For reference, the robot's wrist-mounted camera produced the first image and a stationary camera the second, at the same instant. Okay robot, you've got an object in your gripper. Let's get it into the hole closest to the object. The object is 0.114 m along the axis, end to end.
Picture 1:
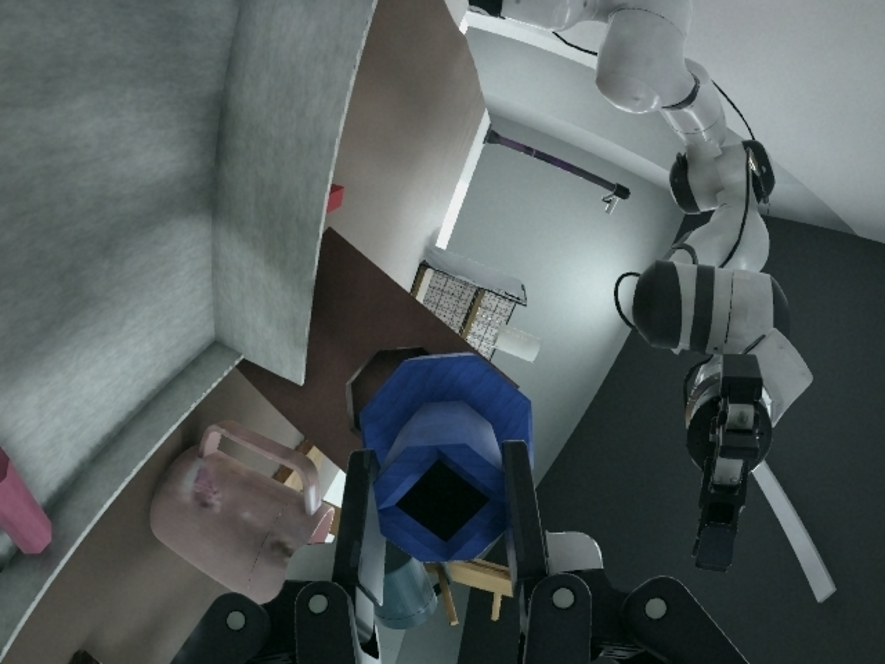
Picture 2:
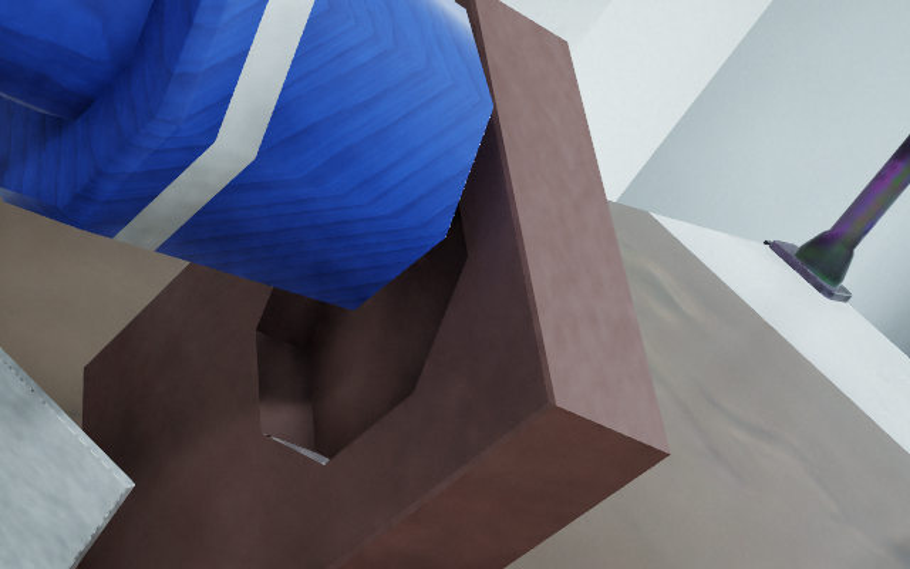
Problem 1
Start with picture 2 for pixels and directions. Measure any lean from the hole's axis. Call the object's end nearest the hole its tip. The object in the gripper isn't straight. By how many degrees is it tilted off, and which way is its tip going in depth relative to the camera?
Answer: 6°, tip away from the camera
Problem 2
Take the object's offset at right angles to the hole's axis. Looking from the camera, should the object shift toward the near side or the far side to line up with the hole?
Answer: Far side
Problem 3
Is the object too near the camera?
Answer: Yes
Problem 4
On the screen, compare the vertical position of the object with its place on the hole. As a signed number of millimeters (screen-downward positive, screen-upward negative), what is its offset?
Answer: -26.5 mm
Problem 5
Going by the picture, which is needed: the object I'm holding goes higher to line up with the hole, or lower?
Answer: lower
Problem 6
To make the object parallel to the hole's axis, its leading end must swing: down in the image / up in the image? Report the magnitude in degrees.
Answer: down, 1°
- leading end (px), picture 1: [449, 409]
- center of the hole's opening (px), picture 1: [401, 404]
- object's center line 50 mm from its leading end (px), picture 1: [447, 436]
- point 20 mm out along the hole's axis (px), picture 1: [397, 407]
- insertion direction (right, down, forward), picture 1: [0.01, 0.08, 1.00]
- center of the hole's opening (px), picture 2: [353, 296]
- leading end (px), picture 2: [372, 151]
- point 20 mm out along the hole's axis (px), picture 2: [268, 259]
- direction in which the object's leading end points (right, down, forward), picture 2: [0.70, 0.29, 0.65]
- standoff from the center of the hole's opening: 10.4 mm
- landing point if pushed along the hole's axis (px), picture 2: [414, 172]
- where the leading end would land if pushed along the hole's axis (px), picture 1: [449, 407]
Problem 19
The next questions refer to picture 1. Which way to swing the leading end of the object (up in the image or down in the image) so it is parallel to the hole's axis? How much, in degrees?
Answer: down, 6°
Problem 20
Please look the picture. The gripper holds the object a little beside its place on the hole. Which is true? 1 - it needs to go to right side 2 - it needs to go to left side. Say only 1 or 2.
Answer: 2
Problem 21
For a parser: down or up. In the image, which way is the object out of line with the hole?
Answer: down
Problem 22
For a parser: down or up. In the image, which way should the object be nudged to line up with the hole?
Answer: up
